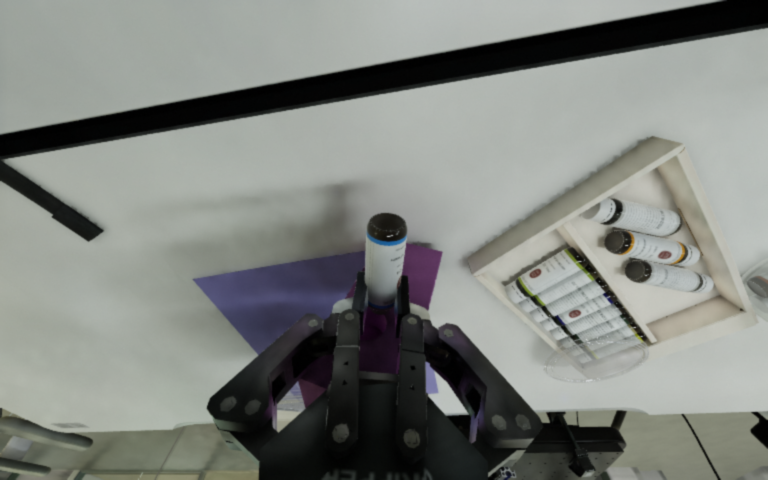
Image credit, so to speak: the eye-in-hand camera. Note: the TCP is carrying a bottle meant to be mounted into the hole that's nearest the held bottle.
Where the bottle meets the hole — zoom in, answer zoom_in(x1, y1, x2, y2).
zoom_in(270, 180, 460, 370)
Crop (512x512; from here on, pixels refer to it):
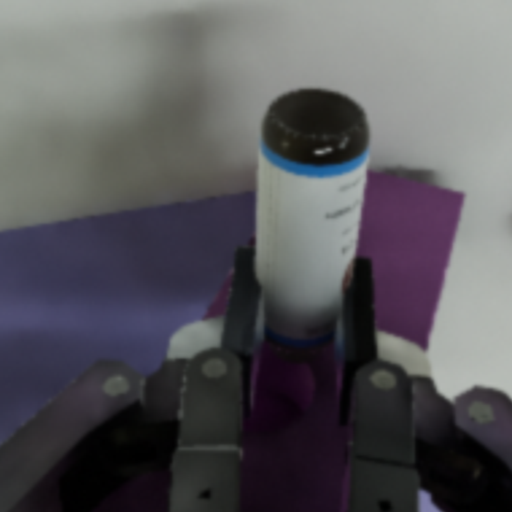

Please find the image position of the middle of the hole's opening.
(260, 383)

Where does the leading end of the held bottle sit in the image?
(297, 339)

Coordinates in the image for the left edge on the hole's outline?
(205, 381)

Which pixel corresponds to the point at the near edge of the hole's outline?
(256, 431)

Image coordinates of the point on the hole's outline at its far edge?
(263, 340)

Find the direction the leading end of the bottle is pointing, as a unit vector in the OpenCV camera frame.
[-0.07, 0.81, 0.58]

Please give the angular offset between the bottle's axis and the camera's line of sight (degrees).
40°

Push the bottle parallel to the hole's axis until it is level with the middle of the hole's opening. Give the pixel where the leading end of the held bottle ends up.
(296, 357)

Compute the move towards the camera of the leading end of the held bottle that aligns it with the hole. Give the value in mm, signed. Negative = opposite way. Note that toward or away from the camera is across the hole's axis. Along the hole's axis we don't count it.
9.0

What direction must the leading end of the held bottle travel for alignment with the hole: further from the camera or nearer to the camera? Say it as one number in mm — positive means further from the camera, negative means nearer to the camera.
-9.0

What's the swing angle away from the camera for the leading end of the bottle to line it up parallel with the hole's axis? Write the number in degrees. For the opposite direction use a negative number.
0

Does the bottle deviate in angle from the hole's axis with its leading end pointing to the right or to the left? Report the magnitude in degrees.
Left, 1°
